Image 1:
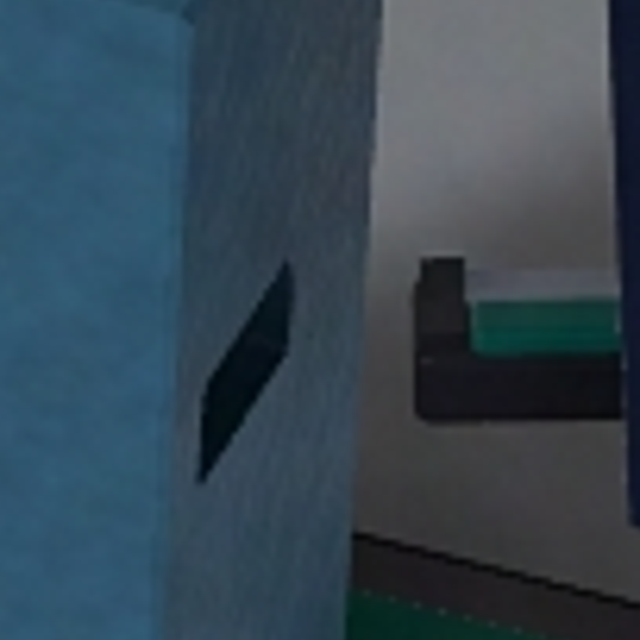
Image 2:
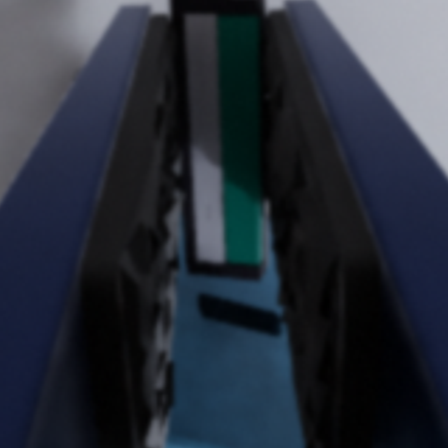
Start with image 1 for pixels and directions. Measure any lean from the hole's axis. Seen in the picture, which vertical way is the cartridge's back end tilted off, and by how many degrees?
Up, 15°

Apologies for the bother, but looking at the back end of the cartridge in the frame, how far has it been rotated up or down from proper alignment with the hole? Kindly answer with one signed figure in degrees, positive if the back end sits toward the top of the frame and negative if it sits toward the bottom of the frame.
+15°

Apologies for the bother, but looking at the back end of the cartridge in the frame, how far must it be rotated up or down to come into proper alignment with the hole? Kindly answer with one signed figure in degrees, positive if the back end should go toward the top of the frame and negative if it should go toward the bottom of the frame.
-15°

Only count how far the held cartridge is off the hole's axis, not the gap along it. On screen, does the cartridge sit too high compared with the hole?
Yes

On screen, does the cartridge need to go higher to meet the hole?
No

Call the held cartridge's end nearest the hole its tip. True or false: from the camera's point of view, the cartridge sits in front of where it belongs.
False

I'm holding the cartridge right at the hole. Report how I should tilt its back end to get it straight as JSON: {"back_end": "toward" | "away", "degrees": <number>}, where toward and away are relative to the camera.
{"back_end": "toward", "degrees": 14}

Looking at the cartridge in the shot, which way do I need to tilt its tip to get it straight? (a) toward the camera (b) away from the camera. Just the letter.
b
